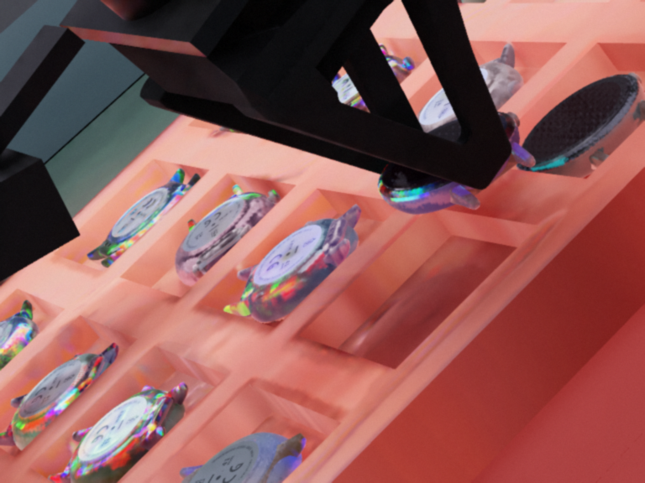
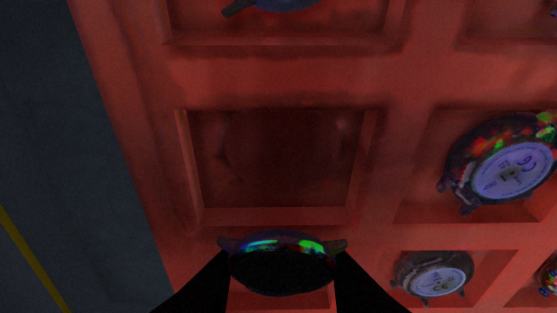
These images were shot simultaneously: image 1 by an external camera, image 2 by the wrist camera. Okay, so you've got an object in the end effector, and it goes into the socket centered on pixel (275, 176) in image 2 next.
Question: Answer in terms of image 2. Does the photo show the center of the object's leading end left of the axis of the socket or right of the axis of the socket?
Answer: right
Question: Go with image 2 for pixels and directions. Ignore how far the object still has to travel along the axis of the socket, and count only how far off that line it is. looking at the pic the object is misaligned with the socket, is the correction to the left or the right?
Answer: to the left
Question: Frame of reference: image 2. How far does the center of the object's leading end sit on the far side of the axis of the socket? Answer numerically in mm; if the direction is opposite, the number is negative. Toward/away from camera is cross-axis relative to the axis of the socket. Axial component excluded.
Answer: 30.1
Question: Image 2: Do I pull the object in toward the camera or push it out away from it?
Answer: Pull it in toward the camera, 30.1 mm.
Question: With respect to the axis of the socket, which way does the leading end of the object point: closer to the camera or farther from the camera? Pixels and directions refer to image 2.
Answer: closer
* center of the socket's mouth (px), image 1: [414, 283]
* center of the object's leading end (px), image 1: [460, 181]
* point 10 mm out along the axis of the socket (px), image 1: [393, 257]
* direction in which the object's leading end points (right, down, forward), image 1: [0.46, 0.82, 0.35]
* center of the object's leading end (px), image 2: [282, 249]
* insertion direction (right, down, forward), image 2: [-0.01, -0.56, 0.83]
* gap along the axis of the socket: 10.8 mm
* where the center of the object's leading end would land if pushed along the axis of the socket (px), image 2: [281, 228]
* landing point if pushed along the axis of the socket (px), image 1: [482, 209]
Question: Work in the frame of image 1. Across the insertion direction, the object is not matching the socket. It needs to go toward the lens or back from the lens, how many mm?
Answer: Toward the lens, 11.3 mm.
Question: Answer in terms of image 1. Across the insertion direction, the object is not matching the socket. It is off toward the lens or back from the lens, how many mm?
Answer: Back from the lens, 11.3 mm.
